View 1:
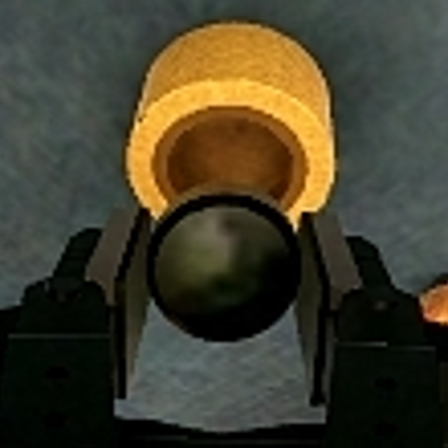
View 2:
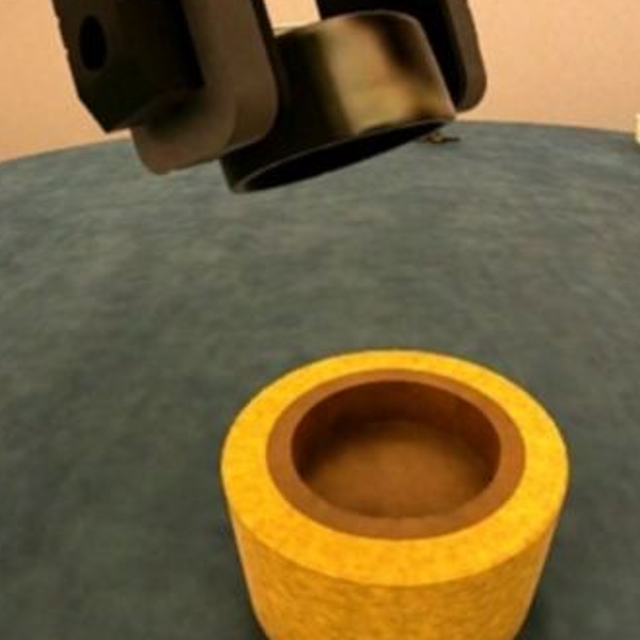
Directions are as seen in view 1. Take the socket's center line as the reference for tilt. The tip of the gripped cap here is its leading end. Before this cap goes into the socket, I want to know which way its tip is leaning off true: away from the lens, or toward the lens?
Away from the lens
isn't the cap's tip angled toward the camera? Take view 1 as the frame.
no
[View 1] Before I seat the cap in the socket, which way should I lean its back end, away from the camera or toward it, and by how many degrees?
Away from the camera, by 27 degrees.
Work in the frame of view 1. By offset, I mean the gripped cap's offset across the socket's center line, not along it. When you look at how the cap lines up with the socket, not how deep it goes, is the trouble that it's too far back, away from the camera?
No
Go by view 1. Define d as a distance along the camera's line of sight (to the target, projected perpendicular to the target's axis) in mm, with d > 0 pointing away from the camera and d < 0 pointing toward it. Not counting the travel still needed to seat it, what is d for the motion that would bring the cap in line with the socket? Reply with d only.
9
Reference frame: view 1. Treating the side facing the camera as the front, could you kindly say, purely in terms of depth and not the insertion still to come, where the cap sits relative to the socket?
In front of it
